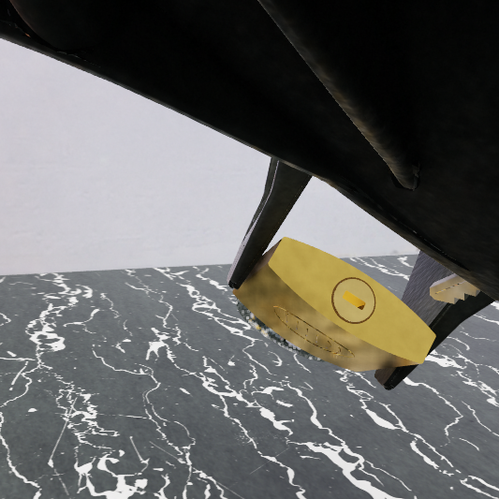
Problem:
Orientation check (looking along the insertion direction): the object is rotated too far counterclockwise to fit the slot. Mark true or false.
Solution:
False

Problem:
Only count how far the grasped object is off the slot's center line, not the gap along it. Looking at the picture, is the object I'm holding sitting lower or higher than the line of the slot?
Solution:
lower

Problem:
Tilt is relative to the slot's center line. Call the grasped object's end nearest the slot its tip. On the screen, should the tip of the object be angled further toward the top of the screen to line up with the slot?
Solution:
Yes

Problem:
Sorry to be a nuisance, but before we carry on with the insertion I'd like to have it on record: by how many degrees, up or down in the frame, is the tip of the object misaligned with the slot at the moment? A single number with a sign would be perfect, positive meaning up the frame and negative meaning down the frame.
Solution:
-2°

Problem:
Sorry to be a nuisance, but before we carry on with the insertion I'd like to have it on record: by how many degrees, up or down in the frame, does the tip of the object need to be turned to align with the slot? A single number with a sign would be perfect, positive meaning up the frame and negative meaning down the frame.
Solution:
+2°

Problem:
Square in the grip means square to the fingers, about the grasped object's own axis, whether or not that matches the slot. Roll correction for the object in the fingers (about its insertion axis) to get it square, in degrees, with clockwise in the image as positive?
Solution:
-10°
